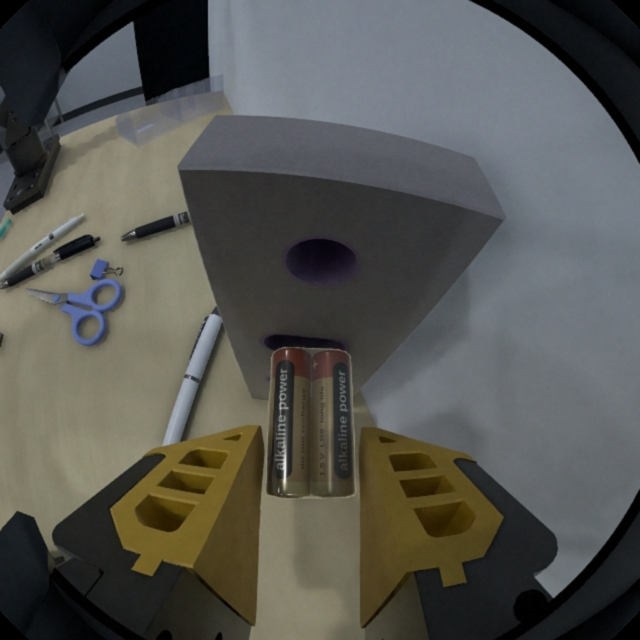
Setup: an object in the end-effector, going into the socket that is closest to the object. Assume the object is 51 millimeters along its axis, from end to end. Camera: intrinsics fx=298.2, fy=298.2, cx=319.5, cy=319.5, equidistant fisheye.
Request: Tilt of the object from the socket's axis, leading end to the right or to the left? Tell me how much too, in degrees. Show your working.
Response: Leading end at [312, 352]
50 mm back along its center line: [311, 496]
If it were straight, that would be at [302, 495]
The difference has a component of 9.0 px to the right
At about 3.16 px/mm, that's 9.0 / 3.16 = 2.8 mm
Its back end leans asin(2.8 / 50) = 3° that way, so its leading end points to the left
=> Left, 3°
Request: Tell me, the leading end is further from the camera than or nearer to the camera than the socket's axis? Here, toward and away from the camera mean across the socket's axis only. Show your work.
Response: Leading end at [312, 352], socket at [304, 346]
Gap along the axis ≈ 3.8 mm
Pushed straight in, it lands at [312, 343]
Its miss has a component of 3.9 px nearer to the camera
Scale that way ≈ 1.07 px/mm
Offset = 3.9 / 1.07 = 3.6 mm
=> Nearer
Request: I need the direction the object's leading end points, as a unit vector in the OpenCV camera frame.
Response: [0.00, -0.87, 0.49]
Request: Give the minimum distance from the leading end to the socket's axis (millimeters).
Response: 4.7 mm
